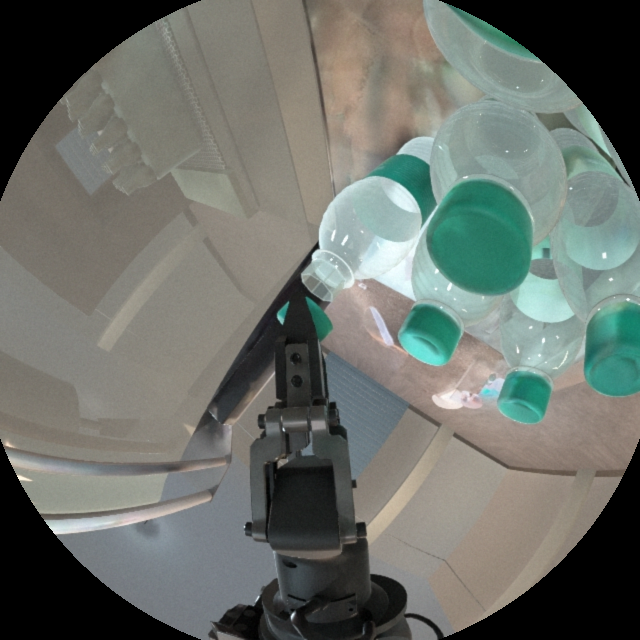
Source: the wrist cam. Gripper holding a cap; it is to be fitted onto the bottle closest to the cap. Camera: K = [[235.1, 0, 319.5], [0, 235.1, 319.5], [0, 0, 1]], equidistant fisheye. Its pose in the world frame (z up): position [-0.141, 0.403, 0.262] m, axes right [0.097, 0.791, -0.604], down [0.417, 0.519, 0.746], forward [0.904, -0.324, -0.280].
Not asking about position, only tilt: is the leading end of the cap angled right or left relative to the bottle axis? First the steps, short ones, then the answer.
Leading end at [314, 312]
10 mm back along its center line: [302, 323]
If it were straight, that would be at [304, 324]
The difference has a component of 1.4 px left
At about 1.68 px/mm, that's 1.4 / 1.68 = 0.8 mm
Its rear end leans asin(0.8 / 10) = 5° that way, so its leading end points right
So: right
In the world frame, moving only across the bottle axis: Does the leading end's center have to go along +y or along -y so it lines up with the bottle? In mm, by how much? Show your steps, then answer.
Move right ≈ -8.4 mm, along [0.40, 0.91, 0.00]
Move farther from the camera ≈ -3.6 mm, along [0.91, -0.40, 0.00]
y: -8.4 × 0.91 + -3.6 × -0.4 = -6.2 mm
So: 6.2 mm -y
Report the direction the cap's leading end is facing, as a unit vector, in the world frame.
[0.02, 0.08, -1.00]
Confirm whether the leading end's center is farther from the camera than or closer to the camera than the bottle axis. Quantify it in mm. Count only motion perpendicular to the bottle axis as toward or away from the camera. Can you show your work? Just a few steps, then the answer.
Leading end at [314, 312], bottle at [316, 287]
Gap along the axis ≈ 11.7 mm
Pushed straight on, it lands at [325, 298]
Its miss has a component of 2.2 px farther from the camera
Scale that way ≈ 0.6 px/mm
Offset = 2.2 / 0.6 = 3.7 mm
So: 3.7 mm farther
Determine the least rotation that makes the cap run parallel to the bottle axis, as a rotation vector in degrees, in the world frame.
[-5, 1, 0]
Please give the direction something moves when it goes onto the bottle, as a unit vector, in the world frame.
[0.00, 0.00, -1.00]
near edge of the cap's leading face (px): [319, 306]
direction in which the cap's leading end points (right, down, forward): [0.67, -0.69, 0.27]
